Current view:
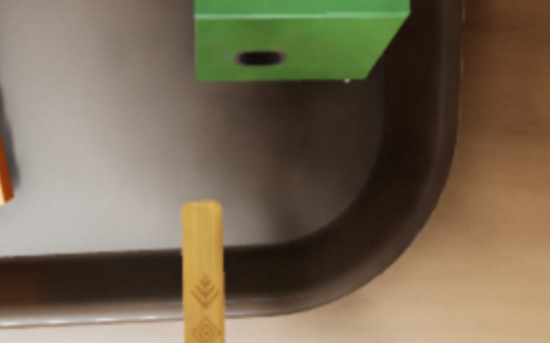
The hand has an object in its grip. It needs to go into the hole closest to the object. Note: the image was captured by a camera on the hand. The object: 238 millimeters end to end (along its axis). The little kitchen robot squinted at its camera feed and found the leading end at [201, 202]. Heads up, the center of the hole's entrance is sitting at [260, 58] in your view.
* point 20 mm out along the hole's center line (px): [261, 168]
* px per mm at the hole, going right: 5.5
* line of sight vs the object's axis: 82°
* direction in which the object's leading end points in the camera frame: [-0.02, -1.00, 0.00]
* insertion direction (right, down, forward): [-0.01, -1.00, -0.01]
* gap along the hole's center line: 27.4 mm
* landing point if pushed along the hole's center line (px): [199, 40]
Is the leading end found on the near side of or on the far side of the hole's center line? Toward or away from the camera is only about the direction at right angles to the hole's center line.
near side
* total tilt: 1°
